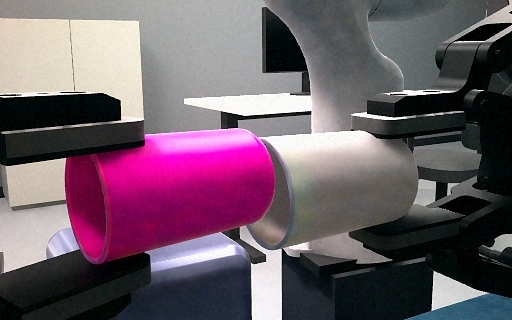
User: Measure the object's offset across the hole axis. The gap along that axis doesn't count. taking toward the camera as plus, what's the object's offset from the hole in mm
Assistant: +1.4 mm

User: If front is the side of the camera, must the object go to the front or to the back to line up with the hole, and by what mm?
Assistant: To the back, 1.4 mm.

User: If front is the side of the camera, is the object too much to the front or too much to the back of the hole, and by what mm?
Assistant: Too much to the front, 1.4 mm.

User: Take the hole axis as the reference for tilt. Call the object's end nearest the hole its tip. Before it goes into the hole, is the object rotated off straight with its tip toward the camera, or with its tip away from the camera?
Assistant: It's rotated with its tip away from the camera.

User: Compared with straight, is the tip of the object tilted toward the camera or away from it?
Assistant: The tip is tilted 7° away from the camera.

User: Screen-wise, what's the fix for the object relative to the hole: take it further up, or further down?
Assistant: Take it further down on the screen.

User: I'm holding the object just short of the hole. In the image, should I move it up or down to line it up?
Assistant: down
